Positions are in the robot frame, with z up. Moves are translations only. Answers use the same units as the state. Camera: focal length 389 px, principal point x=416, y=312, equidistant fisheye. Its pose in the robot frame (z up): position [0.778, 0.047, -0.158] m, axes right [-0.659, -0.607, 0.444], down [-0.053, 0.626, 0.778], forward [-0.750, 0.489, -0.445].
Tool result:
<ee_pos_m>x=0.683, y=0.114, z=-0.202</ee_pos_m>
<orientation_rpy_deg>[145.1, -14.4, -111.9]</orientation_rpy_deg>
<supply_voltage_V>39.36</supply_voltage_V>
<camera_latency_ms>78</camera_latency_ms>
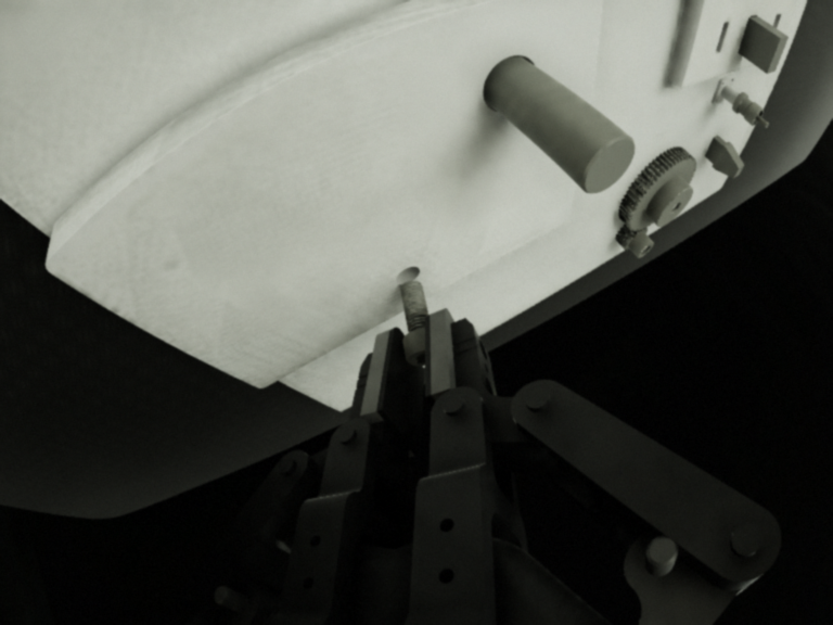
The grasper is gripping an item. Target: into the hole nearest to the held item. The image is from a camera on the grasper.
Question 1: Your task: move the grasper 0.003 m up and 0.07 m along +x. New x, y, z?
x=0.753, y=0.114, z=-0.199
